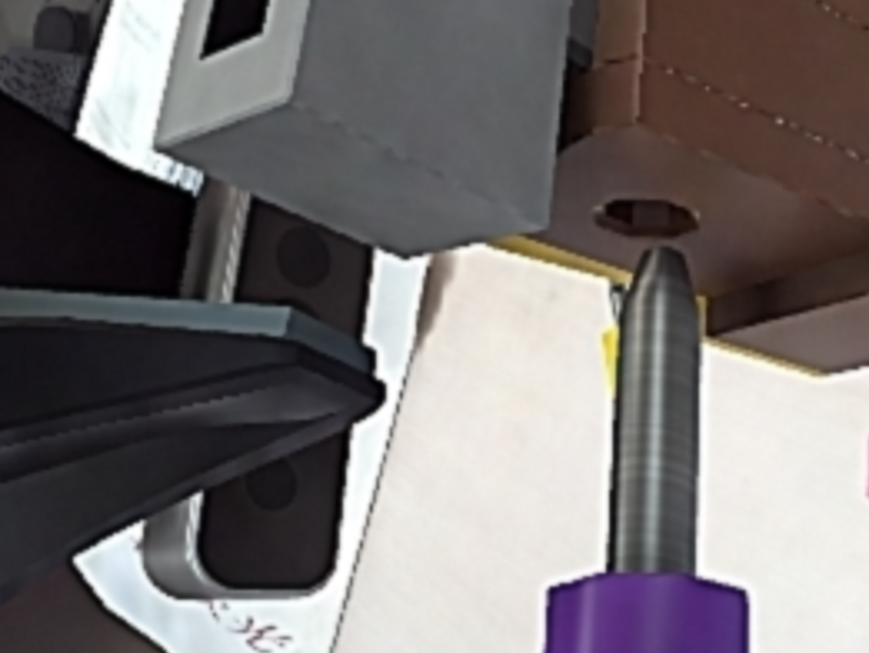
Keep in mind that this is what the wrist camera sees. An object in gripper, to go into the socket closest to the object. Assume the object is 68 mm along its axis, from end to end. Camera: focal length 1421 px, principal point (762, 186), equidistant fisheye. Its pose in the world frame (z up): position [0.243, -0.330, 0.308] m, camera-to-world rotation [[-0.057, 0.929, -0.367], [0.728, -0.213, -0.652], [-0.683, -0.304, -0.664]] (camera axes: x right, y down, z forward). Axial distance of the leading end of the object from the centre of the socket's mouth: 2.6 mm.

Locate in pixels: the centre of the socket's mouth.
(645, 218)

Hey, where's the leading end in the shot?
(662, 254)

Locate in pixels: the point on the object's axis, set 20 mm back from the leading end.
(654, 476)

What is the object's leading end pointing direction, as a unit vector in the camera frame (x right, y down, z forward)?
[0.00, -0.85, 0.52]

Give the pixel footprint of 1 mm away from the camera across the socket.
4.2

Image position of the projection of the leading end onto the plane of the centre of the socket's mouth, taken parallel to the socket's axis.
(664, 226)

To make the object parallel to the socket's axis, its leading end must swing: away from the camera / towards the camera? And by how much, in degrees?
9° towards

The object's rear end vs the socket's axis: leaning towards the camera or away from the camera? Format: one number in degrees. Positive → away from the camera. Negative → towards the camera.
-9

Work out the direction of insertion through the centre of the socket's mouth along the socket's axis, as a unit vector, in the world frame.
[-1.00, -0.03, 0.00]

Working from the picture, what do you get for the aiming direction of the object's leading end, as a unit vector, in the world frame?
[-0.98, -0.16, -0.09]

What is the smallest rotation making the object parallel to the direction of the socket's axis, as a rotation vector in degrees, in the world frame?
[0, 5, -7]
